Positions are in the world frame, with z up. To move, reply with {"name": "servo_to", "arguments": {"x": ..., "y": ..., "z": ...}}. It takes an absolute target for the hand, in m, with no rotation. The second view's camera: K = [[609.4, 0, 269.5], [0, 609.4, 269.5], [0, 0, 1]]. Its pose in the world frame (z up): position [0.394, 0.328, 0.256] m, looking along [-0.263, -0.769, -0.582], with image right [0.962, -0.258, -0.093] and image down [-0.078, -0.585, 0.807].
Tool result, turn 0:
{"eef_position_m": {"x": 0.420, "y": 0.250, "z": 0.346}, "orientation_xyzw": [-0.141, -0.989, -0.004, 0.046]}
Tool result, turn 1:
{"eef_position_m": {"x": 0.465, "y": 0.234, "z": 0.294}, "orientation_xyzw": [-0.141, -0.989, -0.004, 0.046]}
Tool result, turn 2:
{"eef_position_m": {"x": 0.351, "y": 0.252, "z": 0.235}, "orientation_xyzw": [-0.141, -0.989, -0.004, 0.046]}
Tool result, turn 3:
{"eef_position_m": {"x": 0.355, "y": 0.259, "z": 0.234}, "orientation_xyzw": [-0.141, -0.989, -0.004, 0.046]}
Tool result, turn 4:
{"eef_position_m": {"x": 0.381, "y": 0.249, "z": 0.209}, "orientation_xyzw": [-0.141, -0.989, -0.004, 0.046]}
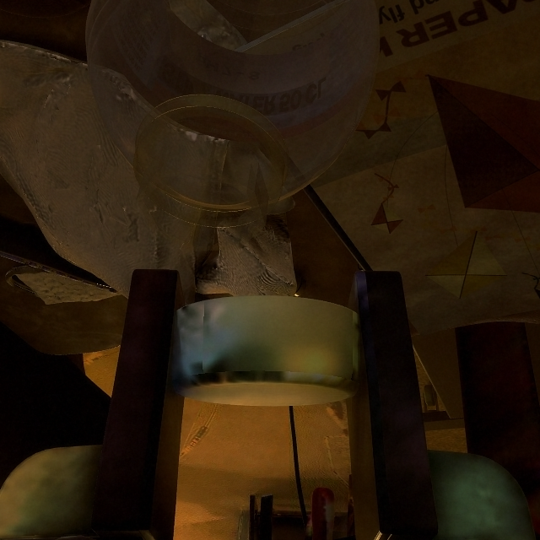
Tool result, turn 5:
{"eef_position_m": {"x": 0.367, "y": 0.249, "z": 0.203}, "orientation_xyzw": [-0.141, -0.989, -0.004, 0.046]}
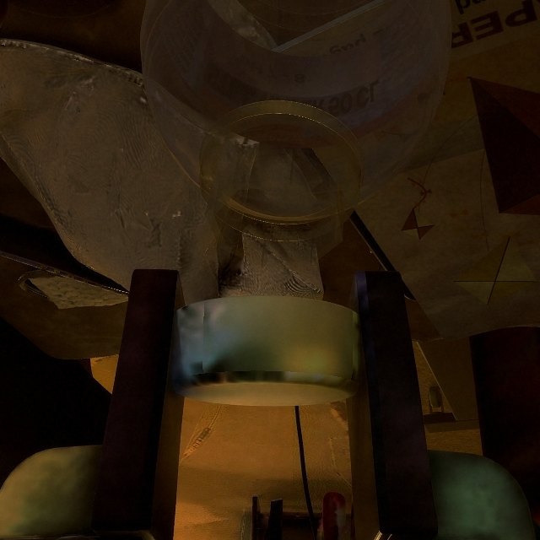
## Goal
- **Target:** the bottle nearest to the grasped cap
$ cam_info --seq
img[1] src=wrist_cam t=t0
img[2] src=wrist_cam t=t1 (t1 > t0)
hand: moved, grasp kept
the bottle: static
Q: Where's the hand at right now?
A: {"x": 0.367, "y": 0.249, "z": 0.203}
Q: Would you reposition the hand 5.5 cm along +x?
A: {"name": "servo_to", "arguments": {"x": 0.422, "y": 0.249, "z": 0.203}}
